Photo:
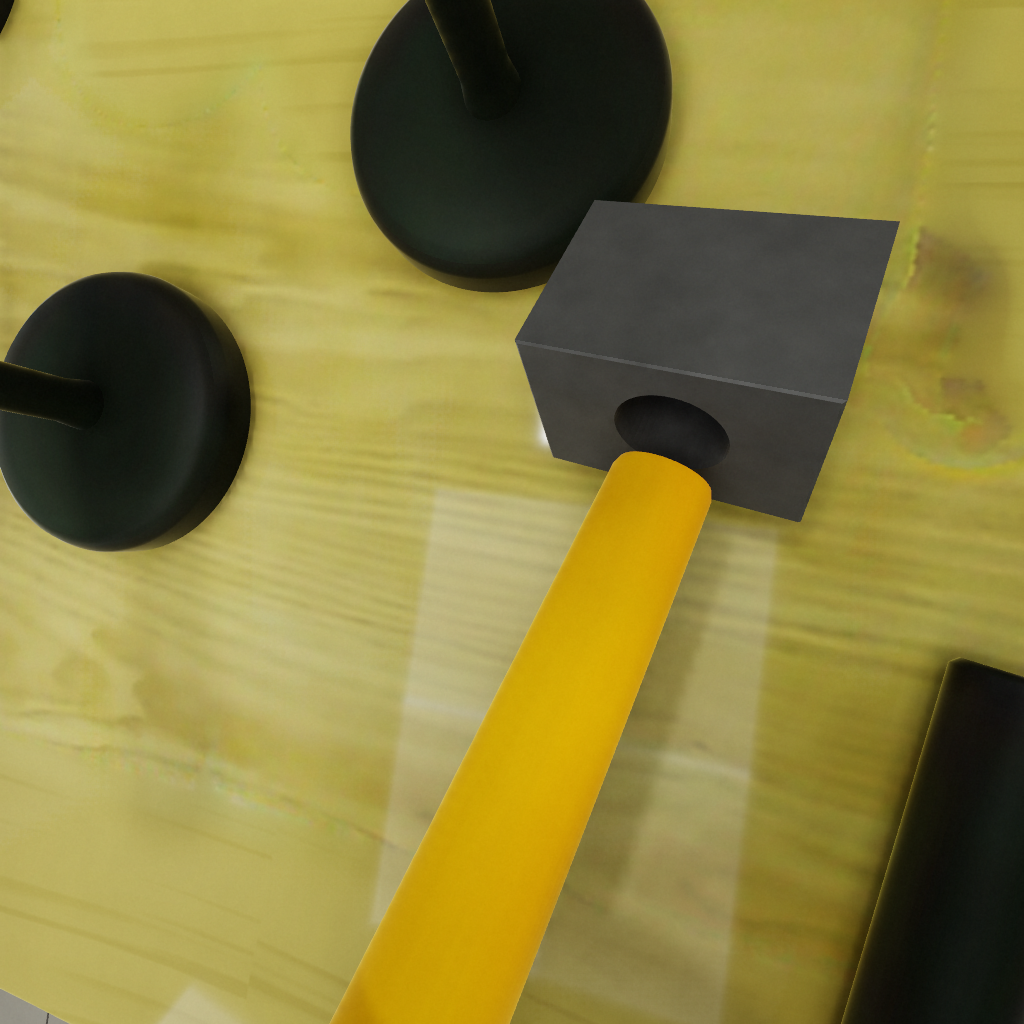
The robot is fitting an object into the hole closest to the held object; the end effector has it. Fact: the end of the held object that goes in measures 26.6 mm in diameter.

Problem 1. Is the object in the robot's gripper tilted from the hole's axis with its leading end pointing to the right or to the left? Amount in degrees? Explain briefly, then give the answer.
Leading end at [665, 473]
50 mm back along its center line: [578, 668]
If it were straight, that would be at [585, 668]
The difference has a component of 6.5 px to the left
At about 4.74 px/mm, that's 6.5 / 4.74 = 1.4 mm
Its back end leans asin(1.4 / 50) = 2° that way, so its leading end points to the right
=> right, 2°
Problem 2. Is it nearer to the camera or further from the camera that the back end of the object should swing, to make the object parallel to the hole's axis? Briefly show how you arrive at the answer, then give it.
If it were straight, the object would be seen about 60° from end-on
It's seen about 69° from end-on
Its back end leans 69 - 60 = 9° further from the camera, so its leading end points nearer to the camera
=> nearer
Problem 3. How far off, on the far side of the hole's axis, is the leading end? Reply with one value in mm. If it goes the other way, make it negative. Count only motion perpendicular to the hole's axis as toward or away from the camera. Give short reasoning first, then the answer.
Leading end at [665, 473], hole at [669, 434]
Gap along the axis ≈ 7.0 mm
Pushed straight in, it lands at [674, 450]
Its miss has a component of 13.3 px further from the camera
Scale that way ≈ 2.29 px/mm
Offset = 13.3 / 2.29 = 5.8 mm
=> +5.8
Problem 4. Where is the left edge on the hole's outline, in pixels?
[614, 414]
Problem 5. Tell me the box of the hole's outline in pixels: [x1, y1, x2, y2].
[614, 395, 729, 469]
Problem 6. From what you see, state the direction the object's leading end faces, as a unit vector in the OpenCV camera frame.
[0.44, -0.88, 0.20]
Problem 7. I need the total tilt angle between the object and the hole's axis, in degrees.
9°
